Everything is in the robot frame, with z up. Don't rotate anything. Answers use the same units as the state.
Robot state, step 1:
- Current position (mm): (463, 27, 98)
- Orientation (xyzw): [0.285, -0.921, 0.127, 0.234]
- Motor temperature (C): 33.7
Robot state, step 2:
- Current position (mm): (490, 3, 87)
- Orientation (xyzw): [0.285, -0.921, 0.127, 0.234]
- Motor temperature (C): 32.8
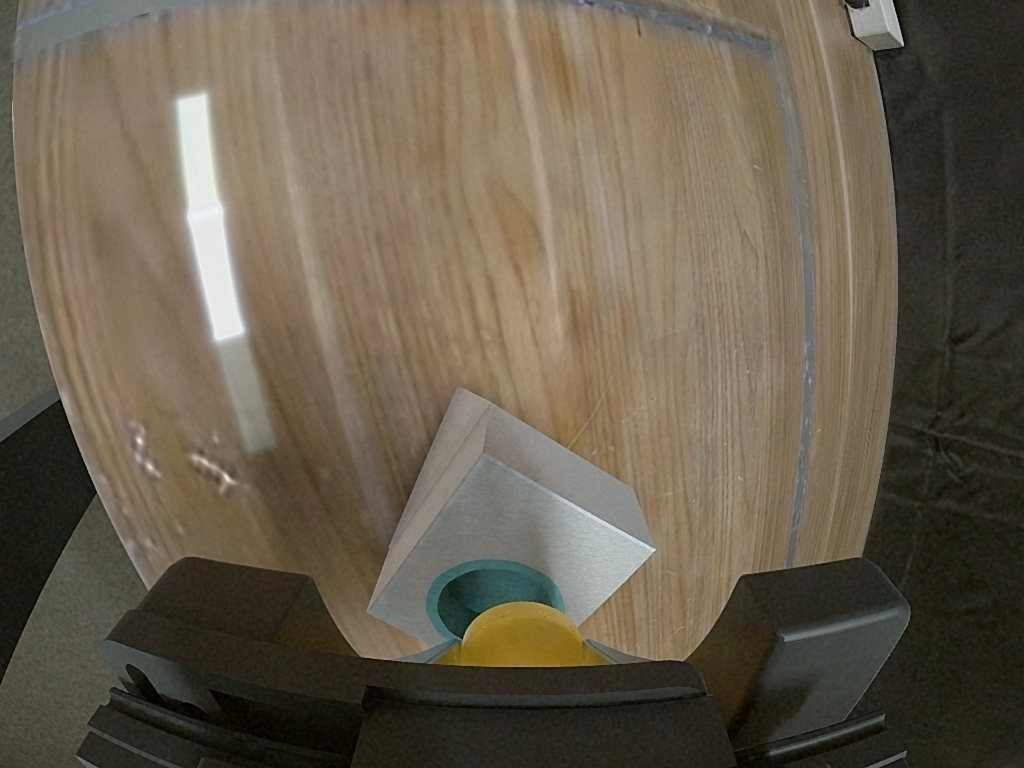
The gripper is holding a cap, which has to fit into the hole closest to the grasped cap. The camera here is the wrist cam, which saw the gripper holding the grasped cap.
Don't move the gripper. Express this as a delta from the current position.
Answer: (0, 0, 0)
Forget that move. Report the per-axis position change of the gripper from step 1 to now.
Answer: (27, -24, -11)
